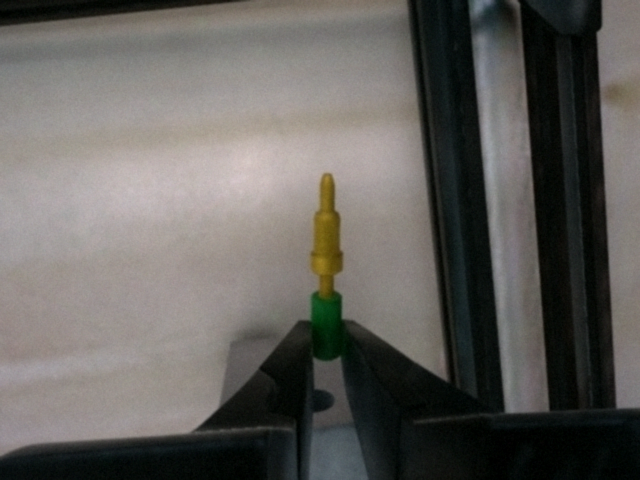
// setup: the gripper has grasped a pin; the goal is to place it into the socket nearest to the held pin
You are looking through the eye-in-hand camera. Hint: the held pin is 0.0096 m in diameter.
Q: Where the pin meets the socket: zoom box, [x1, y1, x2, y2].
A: [200, 220, 460, 480]
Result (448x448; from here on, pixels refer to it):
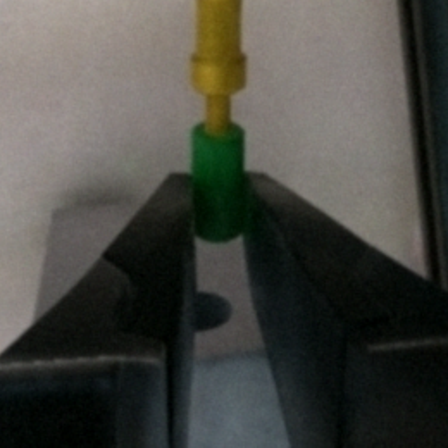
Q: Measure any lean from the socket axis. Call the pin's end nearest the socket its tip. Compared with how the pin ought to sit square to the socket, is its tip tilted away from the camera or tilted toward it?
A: Away from the camera
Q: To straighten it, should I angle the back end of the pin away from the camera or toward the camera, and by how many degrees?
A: Away from the camera, 12 degrees
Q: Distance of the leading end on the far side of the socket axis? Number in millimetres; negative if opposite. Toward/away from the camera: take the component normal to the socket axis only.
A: -3
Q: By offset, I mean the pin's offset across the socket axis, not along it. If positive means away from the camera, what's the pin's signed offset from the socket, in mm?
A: -3 mm
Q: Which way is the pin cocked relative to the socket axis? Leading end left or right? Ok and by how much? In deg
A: Left, 1°
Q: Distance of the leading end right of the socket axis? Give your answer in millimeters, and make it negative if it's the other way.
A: 4
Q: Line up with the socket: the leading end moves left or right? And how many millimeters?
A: Left, 4 mm
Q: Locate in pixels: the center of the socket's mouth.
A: [196, 310]
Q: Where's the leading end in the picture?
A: [216, 228]
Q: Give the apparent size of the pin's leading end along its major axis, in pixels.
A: 52 px
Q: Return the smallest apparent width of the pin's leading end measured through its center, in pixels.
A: 32 px
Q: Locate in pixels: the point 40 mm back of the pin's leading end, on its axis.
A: [218, 18]
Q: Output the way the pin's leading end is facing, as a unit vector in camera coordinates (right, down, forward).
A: [0.00, 0.96, 0.29]
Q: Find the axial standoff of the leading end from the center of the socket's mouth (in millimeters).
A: 18 mm
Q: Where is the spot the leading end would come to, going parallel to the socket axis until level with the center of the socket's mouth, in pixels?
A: [218, 320]
